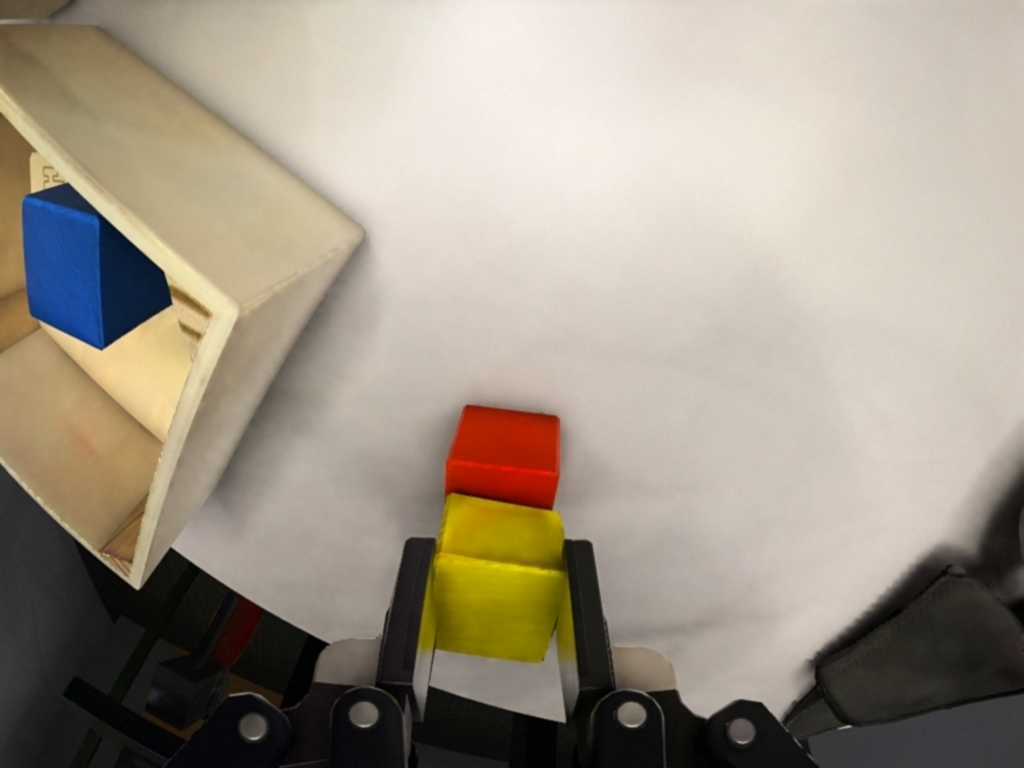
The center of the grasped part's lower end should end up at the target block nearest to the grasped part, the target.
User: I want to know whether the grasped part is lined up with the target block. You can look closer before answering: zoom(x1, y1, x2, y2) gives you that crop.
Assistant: zoom(350, 360, 630, 640)
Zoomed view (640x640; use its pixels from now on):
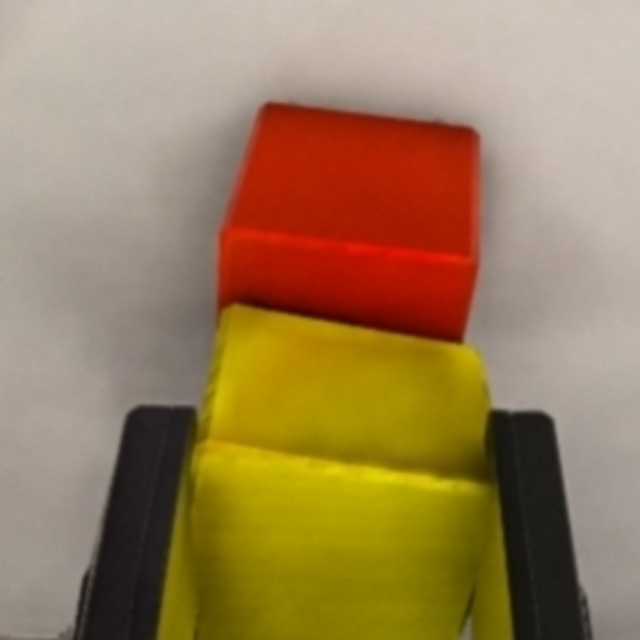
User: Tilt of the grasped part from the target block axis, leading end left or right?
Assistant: Left
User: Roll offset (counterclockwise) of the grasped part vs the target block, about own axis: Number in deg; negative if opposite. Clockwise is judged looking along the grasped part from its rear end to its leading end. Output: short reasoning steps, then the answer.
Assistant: Across its leading end, its midline runs from (204, 406) to (453, 447)
Matched to the target block, that would run from (203, 417) to (456, 436)
So it's rolled about 6° clockwise
=> -6
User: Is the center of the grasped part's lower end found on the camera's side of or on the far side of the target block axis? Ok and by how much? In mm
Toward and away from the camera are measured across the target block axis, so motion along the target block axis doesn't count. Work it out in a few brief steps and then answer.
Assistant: Leading end at (330, 428), target block at (337, 341)
Gap along the axis ≈ 5.6 mm
Pushed straight on, it lands at (335, 395)
Its miss has a component of 53.3 px away from the camera
Scale that way ≈ 5.77 px/mm
Offset = 53.3 / 5.77 = 9.2 mm
=> 9.2 mm to the far side
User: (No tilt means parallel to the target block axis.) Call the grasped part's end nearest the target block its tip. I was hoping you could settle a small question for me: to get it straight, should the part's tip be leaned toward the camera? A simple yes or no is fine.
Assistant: Yes
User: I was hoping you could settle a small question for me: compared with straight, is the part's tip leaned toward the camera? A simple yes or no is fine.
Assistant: No
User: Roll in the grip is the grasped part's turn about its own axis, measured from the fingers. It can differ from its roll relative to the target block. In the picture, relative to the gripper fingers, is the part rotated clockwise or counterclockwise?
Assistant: It's rotated clockwise.
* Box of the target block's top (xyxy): [213, 228, 481, 437]
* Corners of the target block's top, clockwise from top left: (215, 228), (481, 262), (445, 437), (213, 407)
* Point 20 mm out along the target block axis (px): (317, 470)
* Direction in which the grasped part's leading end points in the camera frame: [-0.02, -0.28, 0.96]
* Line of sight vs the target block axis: 44 degrees
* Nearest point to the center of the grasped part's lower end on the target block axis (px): (332, 375)
